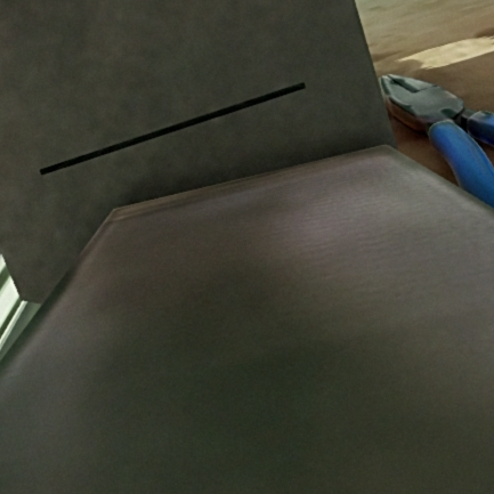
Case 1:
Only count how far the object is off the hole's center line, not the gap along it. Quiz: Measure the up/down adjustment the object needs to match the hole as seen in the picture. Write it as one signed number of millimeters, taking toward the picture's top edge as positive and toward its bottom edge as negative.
+14 mm
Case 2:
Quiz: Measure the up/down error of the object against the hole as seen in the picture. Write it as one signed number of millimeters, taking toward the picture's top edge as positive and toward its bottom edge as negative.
-14 mm
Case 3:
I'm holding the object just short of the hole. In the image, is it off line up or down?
down
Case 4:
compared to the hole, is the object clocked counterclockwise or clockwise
clockwise
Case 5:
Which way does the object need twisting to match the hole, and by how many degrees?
Counterclockwise, 5°
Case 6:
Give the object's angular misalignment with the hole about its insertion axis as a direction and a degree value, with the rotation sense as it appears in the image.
clockwise 5 deg
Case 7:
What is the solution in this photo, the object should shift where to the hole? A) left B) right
A
